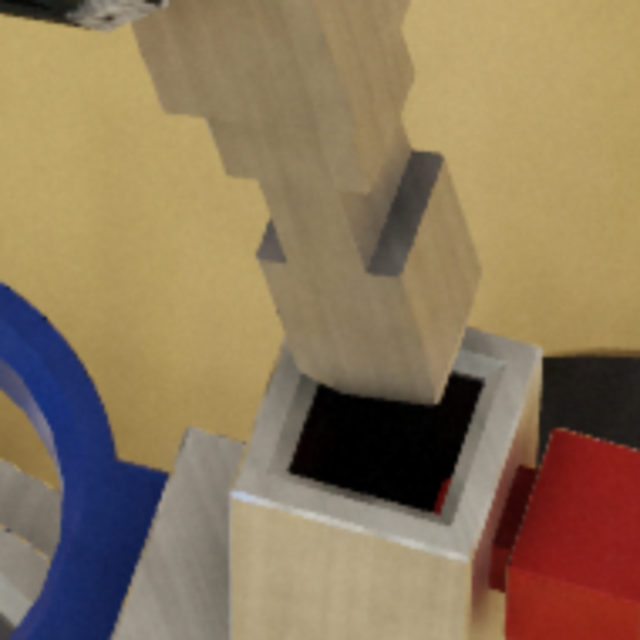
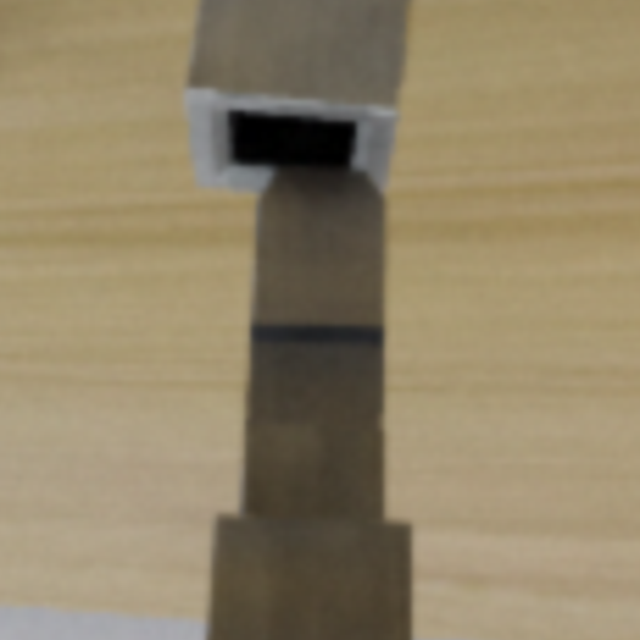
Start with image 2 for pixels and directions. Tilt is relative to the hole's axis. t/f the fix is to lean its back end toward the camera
false

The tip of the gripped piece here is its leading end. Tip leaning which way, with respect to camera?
Away from the camera.

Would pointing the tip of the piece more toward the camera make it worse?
No

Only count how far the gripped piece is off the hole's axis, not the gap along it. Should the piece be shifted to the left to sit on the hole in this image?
Yes

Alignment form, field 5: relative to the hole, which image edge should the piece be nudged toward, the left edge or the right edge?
Left edge

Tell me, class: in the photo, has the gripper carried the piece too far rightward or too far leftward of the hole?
It has carried it too far rightward.

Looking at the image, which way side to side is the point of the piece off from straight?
Left
